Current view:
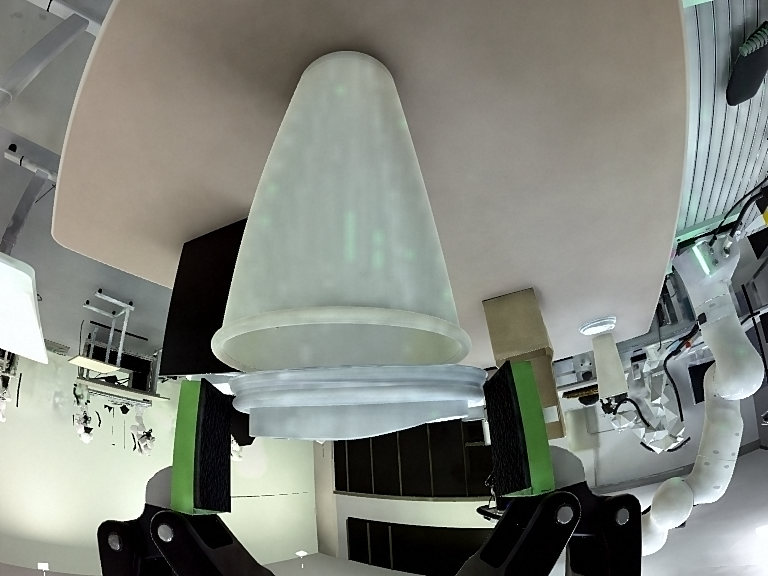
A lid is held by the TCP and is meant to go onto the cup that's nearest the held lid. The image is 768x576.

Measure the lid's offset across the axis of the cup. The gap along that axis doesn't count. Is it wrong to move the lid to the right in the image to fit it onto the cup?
Yes

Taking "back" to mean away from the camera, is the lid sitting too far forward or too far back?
too far back
